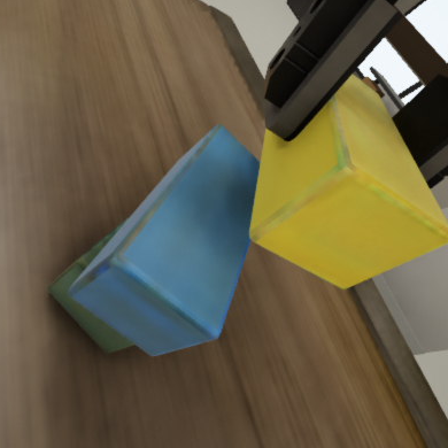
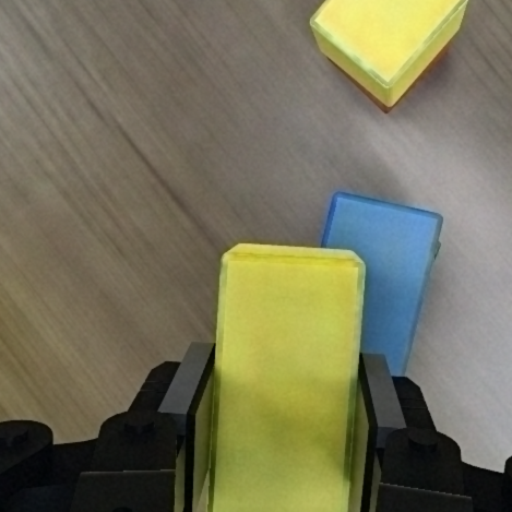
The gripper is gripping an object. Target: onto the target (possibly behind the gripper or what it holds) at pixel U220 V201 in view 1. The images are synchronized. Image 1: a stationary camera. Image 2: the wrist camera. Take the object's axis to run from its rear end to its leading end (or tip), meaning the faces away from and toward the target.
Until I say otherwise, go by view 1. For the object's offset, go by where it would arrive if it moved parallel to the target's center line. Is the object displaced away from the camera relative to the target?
Yes

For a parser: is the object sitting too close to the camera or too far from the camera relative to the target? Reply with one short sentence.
It is too far from the camera.

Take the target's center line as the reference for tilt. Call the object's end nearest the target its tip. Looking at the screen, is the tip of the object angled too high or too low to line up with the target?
Too low

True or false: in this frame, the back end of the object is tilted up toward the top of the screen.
True

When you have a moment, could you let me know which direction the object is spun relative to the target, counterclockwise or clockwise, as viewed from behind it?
Counterclockwise

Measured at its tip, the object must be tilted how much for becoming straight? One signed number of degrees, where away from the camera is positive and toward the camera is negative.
-3.9°
